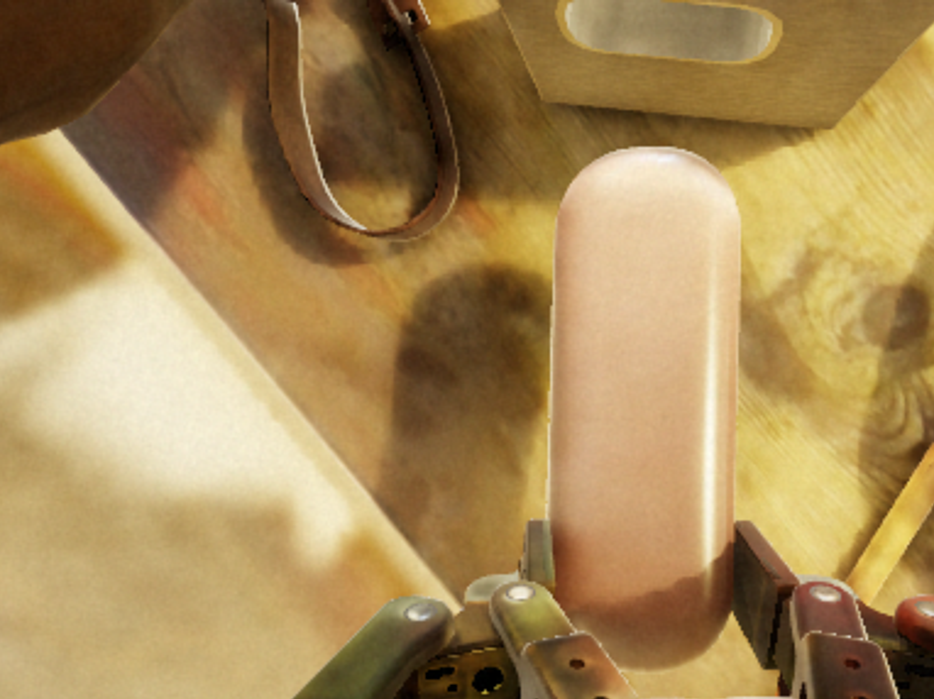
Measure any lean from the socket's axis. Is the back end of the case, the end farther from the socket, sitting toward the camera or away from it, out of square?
Toward the camera

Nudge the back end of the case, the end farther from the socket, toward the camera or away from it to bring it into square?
Away from it

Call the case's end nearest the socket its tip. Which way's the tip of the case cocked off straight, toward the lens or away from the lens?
Away

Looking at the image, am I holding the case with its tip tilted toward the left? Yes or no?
Yes

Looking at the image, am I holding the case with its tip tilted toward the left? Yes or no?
Yes
